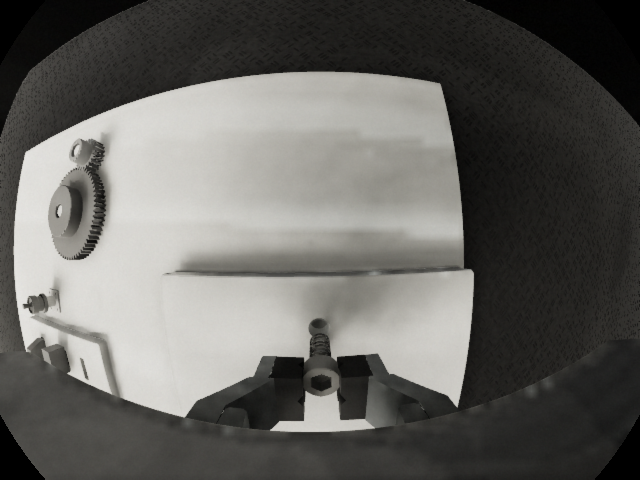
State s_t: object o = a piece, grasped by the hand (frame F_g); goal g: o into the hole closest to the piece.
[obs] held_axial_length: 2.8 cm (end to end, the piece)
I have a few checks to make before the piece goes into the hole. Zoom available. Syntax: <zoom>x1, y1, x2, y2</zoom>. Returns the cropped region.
<zoom>260, 300, 360, 400</zoom>
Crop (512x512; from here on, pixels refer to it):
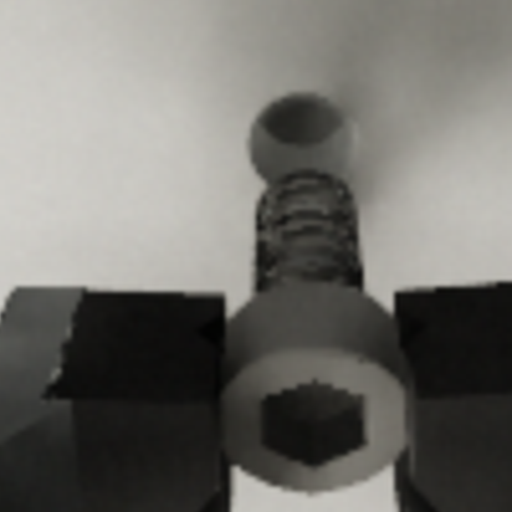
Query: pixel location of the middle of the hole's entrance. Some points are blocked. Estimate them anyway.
x=303, y=145
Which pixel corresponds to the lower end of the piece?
x=305, y=209
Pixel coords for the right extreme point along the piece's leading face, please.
x=356, y=207
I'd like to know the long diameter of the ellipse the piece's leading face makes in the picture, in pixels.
102
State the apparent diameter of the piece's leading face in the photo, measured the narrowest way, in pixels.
84
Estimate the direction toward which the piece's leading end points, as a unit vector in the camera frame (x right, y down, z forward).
[-0.02, -0.13, 0.99]
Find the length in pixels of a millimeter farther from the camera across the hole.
11.2
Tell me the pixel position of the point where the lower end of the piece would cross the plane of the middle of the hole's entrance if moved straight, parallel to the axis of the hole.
x=305, y=201
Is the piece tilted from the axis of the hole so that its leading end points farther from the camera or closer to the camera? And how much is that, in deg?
10° closer
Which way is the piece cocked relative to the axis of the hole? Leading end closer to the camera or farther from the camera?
closer
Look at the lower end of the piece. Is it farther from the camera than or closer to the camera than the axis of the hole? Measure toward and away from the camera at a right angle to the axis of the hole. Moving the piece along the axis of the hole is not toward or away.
farther
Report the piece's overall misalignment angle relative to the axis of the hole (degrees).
10
